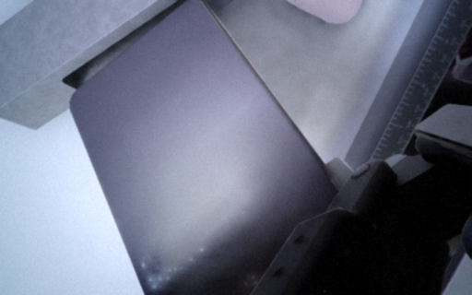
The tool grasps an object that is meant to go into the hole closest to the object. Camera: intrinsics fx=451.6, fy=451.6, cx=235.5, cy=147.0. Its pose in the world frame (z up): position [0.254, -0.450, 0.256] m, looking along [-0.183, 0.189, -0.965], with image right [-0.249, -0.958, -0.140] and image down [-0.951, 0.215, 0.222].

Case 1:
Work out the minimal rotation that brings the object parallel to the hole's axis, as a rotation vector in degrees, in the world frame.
[-3, -5, -7]
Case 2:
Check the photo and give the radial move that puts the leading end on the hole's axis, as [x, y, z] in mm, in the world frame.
[-2.3, 0.8, -3.3]
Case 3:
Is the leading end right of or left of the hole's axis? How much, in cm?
left, 0.02 cm
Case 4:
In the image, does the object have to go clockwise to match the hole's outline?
No.
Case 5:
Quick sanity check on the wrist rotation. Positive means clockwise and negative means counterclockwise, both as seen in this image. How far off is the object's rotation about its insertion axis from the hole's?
1.8°
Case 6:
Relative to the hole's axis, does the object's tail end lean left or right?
right
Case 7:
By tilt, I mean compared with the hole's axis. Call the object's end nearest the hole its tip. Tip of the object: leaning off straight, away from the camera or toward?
Away
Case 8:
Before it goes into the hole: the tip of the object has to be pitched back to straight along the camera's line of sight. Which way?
Toward the lens
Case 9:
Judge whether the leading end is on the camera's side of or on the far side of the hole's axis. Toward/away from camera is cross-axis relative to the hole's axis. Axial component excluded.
camera's side
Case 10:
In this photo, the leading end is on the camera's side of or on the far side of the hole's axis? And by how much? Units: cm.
camera's side, 0.41 cm
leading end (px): (136, 52)
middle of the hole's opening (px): (133, 43)
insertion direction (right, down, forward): [-0.37, -0.84, 0.39]
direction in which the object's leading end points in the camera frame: [-0.46, -0.74, 0.49]
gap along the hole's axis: 0.85 cm
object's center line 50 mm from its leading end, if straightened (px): (169, 142)
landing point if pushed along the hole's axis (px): (131, 38)
